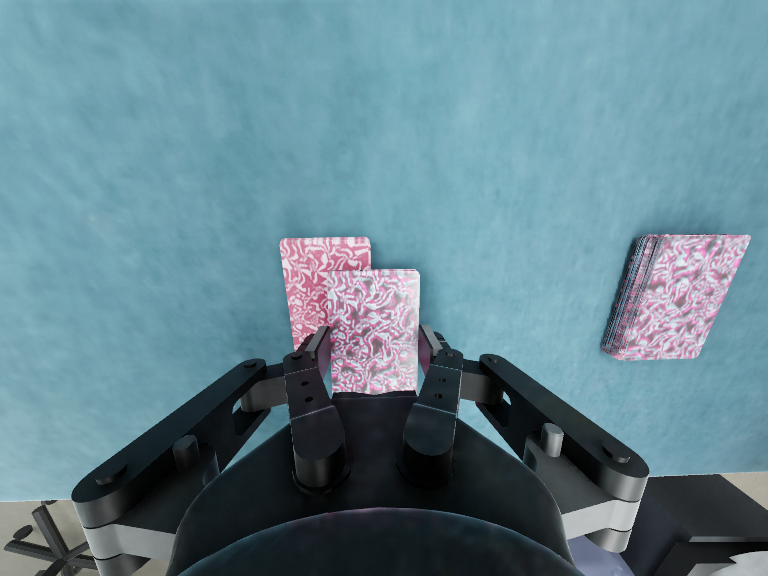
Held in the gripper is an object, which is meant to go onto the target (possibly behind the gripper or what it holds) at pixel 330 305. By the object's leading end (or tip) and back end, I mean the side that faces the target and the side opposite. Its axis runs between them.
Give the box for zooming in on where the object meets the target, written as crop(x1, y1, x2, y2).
crop(190, 160, 490, 460)
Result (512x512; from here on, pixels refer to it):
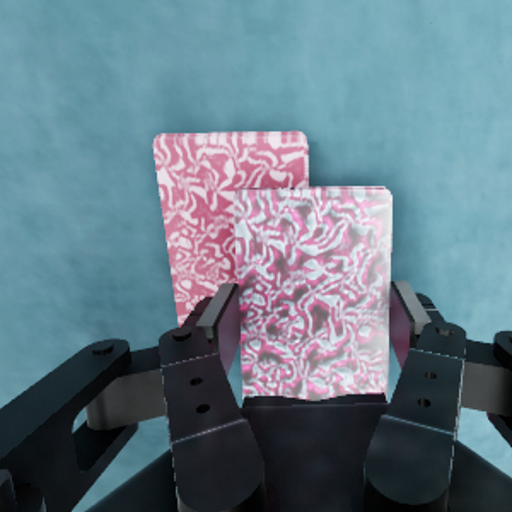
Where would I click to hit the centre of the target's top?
(239, 248)
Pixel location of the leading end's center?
(314, 301)
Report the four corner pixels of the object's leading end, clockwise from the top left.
(234, 188), (389, 186), (386, 402), (245, 407)
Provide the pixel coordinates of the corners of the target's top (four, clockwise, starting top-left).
(149, 137), (308, 134), (314, 342), (180, 346)
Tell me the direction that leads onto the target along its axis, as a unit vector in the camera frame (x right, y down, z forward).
[-0.03, -0.29, 0.96]
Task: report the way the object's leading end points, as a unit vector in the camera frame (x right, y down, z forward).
[-0.04, -0.17, 0.99]
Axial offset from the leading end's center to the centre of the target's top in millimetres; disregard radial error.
12.9 mm
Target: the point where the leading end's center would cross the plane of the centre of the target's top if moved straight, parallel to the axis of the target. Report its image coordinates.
(314, 286)
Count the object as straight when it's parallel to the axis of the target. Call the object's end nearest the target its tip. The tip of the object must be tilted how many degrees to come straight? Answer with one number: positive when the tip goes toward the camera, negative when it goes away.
+7°
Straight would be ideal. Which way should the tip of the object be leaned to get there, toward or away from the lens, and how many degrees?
Toward the lens, 7°
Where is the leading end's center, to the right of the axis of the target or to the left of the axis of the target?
right
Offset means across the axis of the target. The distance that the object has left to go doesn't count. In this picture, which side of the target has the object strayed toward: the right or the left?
It has strayed toward the right.
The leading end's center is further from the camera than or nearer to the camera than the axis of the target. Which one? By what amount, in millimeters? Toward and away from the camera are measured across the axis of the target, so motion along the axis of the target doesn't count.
further, 9.1 mm
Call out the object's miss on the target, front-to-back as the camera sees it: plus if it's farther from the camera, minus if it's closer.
+9.1 mm
